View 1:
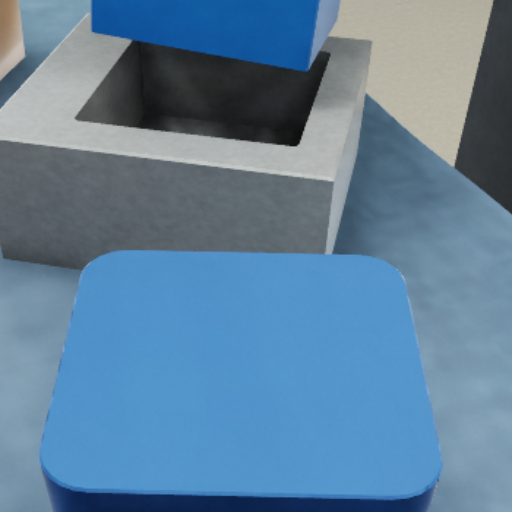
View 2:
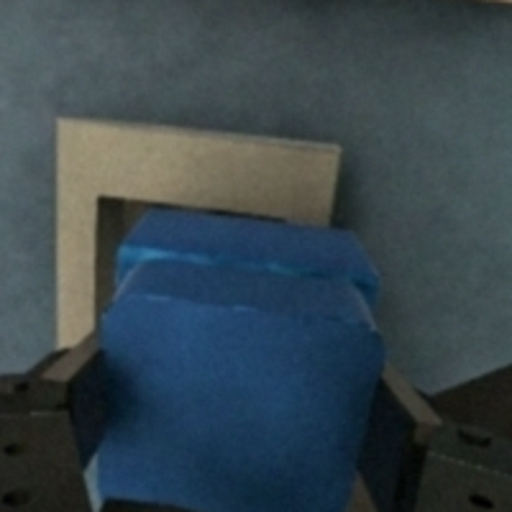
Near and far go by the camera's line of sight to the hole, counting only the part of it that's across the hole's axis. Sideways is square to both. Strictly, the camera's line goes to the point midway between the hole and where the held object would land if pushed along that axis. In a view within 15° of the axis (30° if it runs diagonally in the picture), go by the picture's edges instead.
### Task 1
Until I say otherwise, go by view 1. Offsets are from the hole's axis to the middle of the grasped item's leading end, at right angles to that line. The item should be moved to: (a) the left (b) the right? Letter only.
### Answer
a
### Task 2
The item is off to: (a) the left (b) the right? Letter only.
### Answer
b
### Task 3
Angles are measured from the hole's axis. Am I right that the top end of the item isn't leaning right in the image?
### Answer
No
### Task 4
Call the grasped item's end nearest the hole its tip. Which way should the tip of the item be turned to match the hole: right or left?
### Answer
Right
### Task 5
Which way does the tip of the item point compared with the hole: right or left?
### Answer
Left
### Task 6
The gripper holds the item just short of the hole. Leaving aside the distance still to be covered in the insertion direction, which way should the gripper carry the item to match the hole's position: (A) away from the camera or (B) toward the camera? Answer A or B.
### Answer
B
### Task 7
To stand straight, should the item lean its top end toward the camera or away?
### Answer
toward
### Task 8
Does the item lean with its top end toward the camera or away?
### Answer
away
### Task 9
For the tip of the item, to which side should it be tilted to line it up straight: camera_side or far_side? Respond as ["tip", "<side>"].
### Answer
["tip", "far_side"]
